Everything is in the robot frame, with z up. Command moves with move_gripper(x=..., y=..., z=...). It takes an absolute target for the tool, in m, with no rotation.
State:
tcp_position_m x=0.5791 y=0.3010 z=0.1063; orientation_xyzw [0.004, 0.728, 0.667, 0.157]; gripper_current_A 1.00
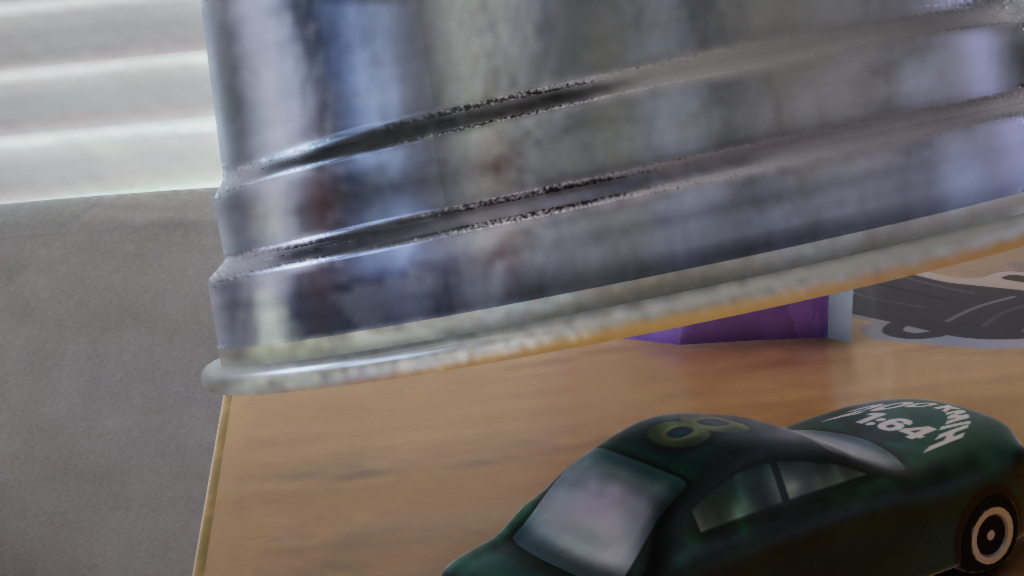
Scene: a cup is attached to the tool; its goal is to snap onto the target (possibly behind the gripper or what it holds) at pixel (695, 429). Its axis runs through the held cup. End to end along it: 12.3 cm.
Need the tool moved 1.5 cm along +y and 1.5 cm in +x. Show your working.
Now at x=0.5791 y=0.3010 z=0.1063
Move by x=0.0150 y=0.0150 z=0.0000
x: 0.5791 + 0.0150 = 0.5941
y: 0.3010 + 0.0150 = 0.3160
z: 0.1063 + 0.0000 = 0.1063
Final answer: move_gripper(x=0.5941, y=0.3160, z=0.1063)
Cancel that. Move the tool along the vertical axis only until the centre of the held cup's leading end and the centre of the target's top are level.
move_gripper(x=0.5791, y=0.3010, z=0.0914)
